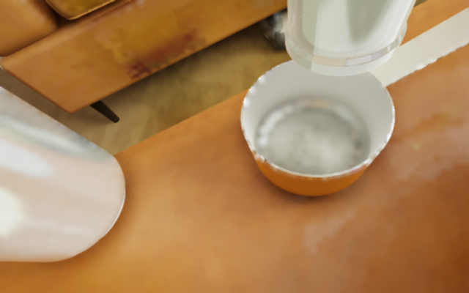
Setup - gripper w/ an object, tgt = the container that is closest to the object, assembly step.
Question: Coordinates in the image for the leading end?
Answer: x=339, y=36

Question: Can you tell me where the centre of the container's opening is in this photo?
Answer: x=311, y=108

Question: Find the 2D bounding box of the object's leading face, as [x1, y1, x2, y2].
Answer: [285, 3, 400, 76]

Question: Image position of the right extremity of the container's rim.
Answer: x=392, y=115

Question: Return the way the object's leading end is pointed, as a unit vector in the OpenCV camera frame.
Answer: [0.22, 0.46, 0.86]

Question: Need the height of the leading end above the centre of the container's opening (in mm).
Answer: 21 mm

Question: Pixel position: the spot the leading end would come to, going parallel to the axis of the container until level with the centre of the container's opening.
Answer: x=330, y=82

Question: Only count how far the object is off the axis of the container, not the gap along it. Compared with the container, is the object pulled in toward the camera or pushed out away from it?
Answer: Pushed out

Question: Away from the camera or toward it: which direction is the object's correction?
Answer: Toward the camera.

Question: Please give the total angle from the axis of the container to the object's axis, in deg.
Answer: 1°
